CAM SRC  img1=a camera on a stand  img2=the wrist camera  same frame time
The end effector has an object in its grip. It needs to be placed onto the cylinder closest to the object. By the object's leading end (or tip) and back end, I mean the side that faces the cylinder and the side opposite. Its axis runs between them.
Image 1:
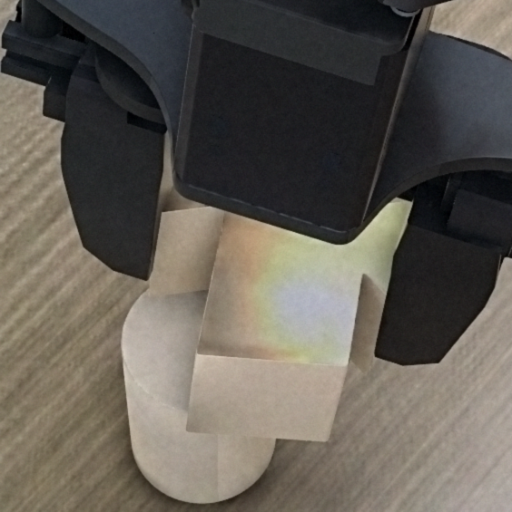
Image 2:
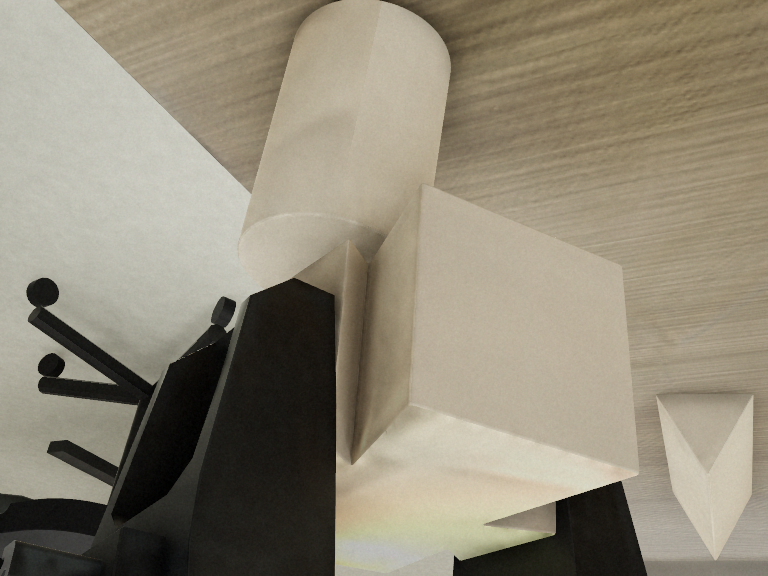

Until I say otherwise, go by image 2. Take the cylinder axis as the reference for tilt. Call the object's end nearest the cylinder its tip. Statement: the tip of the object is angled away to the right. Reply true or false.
false
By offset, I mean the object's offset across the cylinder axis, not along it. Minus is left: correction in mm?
-14.5 mm
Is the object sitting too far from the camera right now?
No
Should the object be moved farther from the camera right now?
Yes
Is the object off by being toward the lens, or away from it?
Toward the lens, 2.2 mm.
